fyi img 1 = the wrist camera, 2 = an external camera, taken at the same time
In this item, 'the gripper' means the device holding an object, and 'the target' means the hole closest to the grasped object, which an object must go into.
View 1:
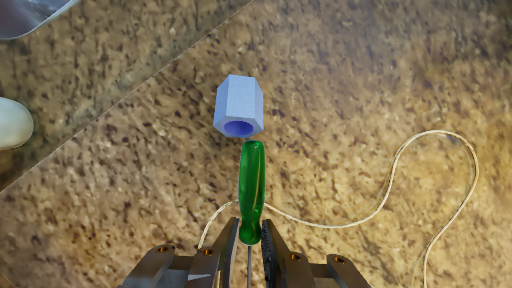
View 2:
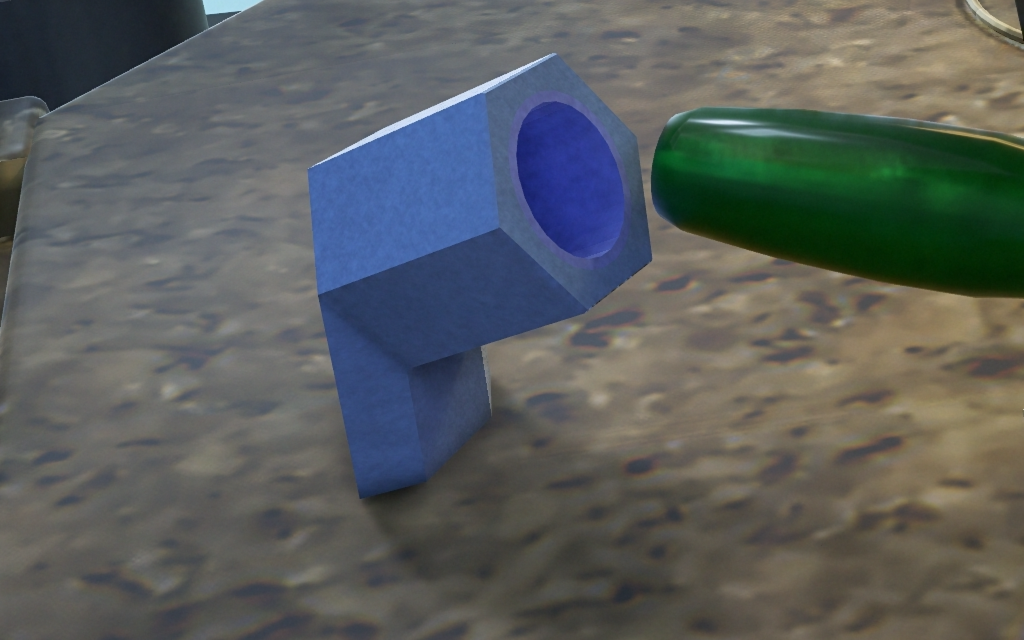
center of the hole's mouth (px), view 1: [238, 128]
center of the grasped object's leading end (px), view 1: [253, 140]
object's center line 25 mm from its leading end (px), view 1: [252, 169]
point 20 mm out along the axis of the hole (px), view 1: [237, 151]
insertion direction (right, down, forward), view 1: [0.01, -0.92, 0.39]
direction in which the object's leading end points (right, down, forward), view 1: [0.03, -1.00, -0.08]
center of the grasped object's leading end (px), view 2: [663, 165]
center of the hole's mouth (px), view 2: [572, 179]
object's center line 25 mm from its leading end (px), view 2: [820, 189]
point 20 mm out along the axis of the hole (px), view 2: [679, 138]
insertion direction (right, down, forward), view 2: [-0.73, 0.24, 0.64]
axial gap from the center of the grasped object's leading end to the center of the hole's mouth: 7 mm
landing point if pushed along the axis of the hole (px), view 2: [626, 178]
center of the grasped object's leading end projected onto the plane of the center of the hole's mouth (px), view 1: [253, 132]

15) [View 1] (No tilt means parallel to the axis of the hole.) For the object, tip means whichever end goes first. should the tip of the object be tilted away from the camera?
yes

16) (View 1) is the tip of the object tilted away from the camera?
no

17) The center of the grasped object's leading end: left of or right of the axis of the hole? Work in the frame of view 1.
right

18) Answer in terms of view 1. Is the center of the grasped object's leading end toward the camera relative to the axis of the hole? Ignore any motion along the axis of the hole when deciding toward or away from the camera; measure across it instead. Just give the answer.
no

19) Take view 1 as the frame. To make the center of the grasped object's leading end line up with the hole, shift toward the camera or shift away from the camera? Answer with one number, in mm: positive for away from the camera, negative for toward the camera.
-6

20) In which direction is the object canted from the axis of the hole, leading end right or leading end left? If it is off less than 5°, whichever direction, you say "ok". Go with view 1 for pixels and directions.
ok

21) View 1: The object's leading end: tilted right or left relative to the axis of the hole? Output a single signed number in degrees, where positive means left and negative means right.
0

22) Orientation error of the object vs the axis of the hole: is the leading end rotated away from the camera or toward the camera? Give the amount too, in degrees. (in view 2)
toward, 7°
